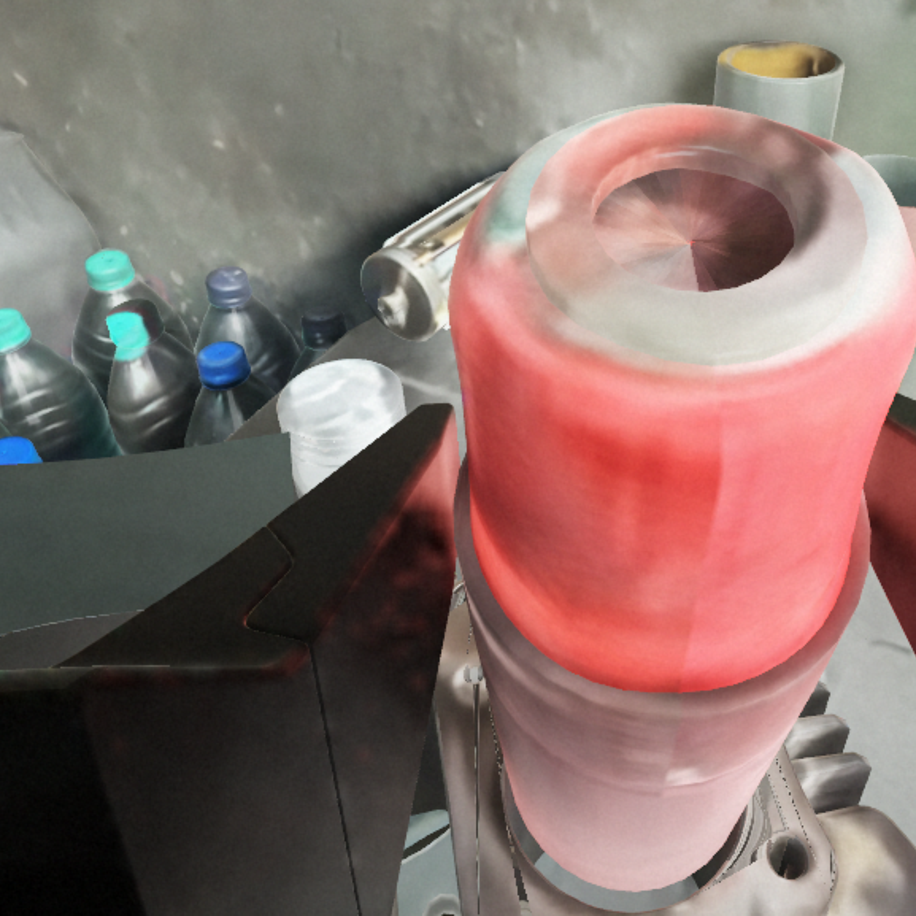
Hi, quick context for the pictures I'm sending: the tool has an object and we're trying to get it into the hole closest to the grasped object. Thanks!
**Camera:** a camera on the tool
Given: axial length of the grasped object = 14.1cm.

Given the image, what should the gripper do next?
Swing the object's top 13° farther from the camera, pivoting on its lower end. Then guide it straight in.

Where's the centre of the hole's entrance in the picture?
(623, 776)

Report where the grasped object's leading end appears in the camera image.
(626, 750)

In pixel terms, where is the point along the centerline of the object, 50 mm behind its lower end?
(638, 652)

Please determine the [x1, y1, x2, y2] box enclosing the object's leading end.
[507, 633, 745, 891]

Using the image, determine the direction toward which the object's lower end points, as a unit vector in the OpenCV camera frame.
[0.02, 0.67, 0.74]

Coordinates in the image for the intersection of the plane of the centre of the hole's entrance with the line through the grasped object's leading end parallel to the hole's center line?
(624, 776)

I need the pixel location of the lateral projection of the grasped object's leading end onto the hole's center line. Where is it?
(624, 750)
